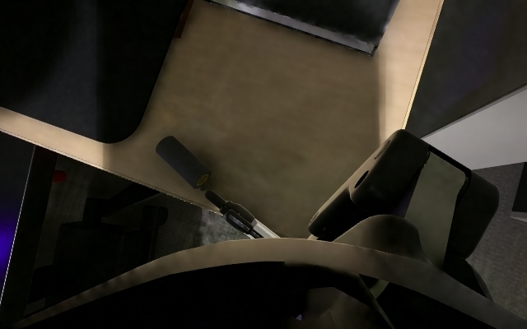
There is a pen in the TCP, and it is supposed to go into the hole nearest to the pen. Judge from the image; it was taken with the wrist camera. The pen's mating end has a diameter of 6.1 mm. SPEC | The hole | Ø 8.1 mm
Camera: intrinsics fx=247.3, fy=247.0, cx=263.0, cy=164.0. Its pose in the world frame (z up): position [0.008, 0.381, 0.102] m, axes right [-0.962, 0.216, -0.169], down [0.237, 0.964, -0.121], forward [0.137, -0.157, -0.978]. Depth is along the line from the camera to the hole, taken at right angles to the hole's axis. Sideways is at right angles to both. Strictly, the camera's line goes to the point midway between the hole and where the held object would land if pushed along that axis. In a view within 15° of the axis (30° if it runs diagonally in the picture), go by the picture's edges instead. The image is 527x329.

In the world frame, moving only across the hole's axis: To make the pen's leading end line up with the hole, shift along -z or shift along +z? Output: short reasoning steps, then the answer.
Move toward the bottom of the picture ≈ -3.9 mm, along [0.78, 0.57, 0.24]
Move to the far side ≈ 2.2 mm, along [0.20, 0.14, -0.97]
z: -3.9 × 0.24 + 2.2 × -0.97 = -3.1 mm
Answer: -z

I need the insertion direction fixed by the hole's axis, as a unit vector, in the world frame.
[0.59, -0.81, 0.00]

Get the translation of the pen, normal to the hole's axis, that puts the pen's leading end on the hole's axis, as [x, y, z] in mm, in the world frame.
[-2.6, -1.9, -3.0]

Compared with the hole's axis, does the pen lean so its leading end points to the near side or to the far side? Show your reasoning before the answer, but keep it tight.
If it were straight, the pen would be seen about 73° from end-on
It's seen about 79° from end-on
Its back end leans 79 - 73 = 6° to the far side, so its leading end points to the near side
Answer: Near side

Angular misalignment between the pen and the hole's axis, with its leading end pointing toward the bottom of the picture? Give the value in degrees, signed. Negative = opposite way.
+6

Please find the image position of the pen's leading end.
[206, 192]

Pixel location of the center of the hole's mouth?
[202, 179]

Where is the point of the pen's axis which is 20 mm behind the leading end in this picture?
[232, 212]

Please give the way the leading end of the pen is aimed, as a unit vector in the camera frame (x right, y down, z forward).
[-0.80, -0.59, 0.08]

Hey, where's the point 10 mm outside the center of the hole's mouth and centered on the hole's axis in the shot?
[213, 190]

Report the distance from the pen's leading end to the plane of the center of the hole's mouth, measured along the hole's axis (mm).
8.4
